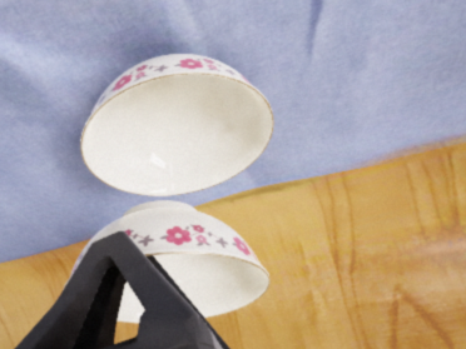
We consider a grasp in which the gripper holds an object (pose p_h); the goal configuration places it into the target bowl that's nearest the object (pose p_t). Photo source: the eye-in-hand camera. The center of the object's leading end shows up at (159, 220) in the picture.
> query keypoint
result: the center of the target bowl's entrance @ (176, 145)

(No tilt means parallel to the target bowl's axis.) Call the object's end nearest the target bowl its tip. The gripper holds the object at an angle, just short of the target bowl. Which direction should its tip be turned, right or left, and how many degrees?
Left, 2 degrees
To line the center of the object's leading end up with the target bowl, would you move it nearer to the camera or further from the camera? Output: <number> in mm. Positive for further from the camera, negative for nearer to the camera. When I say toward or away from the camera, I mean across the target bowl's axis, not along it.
-17
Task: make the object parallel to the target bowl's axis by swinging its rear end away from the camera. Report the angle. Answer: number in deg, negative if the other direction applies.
1
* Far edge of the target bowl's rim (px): (180, 193)
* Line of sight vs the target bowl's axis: 53 deg
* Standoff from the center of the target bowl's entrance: 30 mm
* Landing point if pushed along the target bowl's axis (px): (153, 169)
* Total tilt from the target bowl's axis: 2 deg
